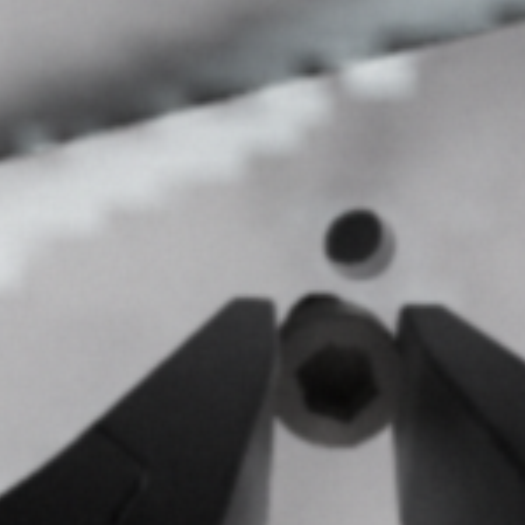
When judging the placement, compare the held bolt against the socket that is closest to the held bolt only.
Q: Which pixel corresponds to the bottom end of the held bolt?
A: (319, 327)
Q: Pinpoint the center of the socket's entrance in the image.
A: (360, 244)
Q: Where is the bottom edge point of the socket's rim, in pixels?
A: (359, 279)
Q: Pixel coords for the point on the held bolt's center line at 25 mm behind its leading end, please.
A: (335, 374)
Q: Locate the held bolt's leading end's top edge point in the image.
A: (319, 291)
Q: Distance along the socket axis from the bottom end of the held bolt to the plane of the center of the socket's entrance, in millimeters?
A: Unclear from nearly end-on: about 5 to 21 mm. A side view would settle it.
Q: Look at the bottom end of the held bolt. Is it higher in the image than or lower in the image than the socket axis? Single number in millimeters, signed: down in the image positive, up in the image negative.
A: 7.9
